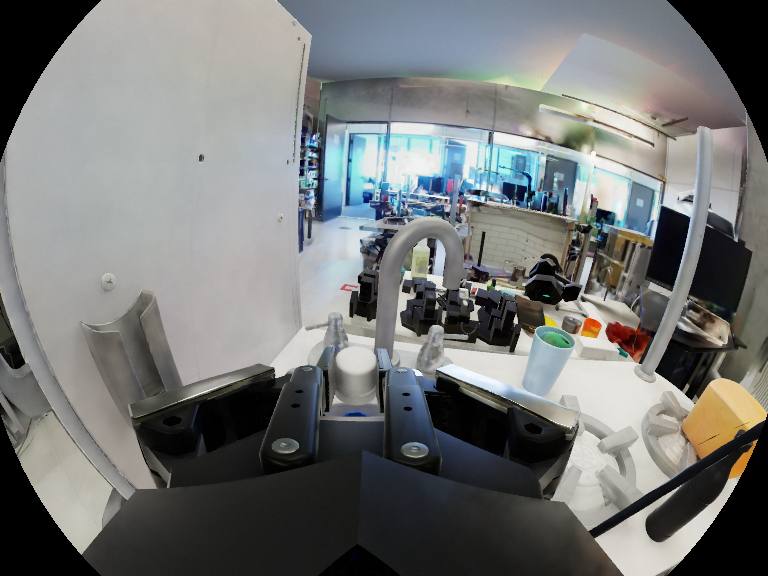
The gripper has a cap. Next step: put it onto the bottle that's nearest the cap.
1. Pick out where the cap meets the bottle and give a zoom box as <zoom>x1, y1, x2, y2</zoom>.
<zoom>300, 330, 440, 470</zoom>
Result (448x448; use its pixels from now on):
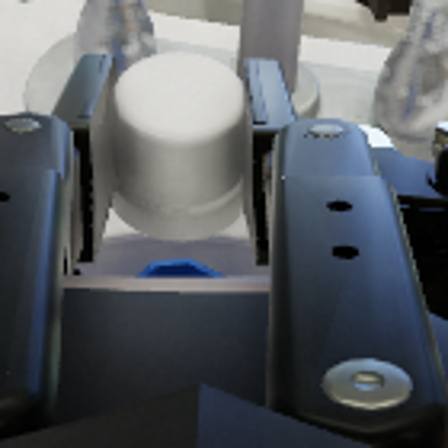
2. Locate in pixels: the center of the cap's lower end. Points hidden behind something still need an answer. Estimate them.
(178, 186)
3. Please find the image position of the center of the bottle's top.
(178, 293)
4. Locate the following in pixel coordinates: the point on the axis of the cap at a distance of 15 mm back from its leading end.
(179, 127)
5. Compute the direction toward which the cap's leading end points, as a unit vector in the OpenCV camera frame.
[-0.08, 0.88, 0.47]
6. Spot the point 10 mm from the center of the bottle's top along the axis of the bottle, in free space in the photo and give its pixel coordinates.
(179, 259)
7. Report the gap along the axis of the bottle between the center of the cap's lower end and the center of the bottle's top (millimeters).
28.5
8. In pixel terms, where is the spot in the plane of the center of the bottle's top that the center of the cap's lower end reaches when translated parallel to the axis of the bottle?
(177, 290)
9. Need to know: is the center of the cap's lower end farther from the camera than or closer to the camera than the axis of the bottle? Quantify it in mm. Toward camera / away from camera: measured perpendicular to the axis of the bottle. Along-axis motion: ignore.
0.7 mm farther
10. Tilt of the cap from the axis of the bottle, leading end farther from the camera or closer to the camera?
Farther
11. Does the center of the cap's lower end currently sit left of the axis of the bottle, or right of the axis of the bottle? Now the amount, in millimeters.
0.3 mm left
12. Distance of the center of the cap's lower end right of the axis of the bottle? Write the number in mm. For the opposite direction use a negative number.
-0.3
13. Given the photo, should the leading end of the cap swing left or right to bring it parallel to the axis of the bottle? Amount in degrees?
0 degrees
